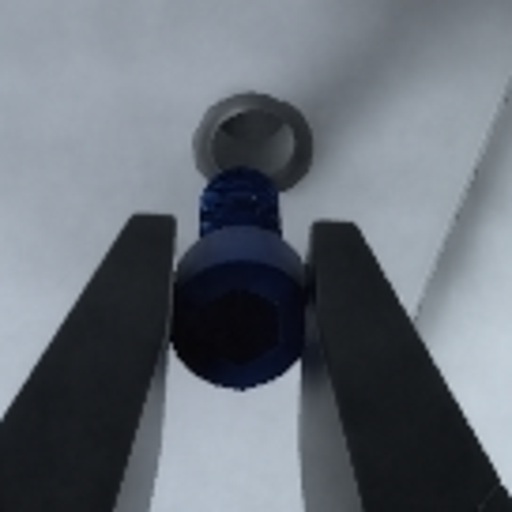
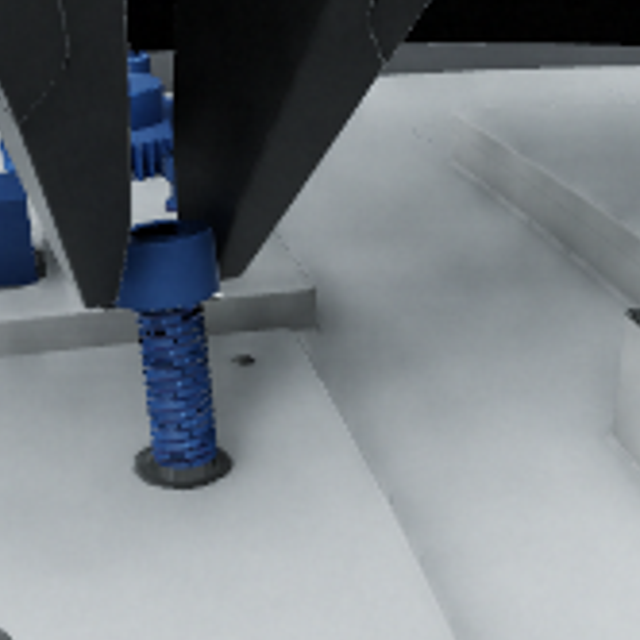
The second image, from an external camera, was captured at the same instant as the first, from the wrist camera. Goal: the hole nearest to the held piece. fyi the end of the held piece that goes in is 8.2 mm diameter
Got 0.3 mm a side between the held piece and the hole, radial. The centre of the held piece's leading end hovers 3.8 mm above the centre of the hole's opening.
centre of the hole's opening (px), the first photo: (253, 147)
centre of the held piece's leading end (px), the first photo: (239, 201)
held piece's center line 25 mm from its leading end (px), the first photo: (239, 307)
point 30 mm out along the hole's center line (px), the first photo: (259, 306)
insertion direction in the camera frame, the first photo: [-0.12, -0.37, 0.92]
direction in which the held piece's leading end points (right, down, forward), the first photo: [-0.11, -0.25, 0.96]
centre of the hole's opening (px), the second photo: (182, 463)
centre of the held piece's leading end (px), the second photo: (185, 455)
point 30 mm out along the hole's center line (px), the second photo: (168, 241)
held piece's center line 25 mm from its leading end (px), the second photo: (160, 257)
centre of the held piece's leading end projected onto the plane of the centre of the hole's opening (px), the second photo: (186, 482)
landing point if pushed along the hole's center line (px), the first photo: (239, 183)

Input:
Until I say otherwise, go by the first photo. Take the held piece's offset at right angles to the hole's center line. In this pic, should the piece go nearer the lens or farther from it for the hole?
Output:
Nearer

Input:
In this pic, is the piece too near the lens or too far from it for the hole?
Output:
Too far

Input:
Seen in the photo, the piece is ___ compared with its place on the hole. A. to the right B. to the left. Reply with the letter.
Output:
B

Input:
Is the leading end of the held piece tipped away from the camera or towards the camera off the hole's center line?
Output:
away

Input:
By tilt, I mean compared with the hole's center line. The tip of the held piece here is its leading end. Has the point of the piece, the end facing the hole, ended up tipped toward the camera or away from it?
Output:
Away from it

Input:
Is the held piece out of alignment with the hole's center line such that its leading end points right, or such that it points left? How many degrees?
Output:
0°
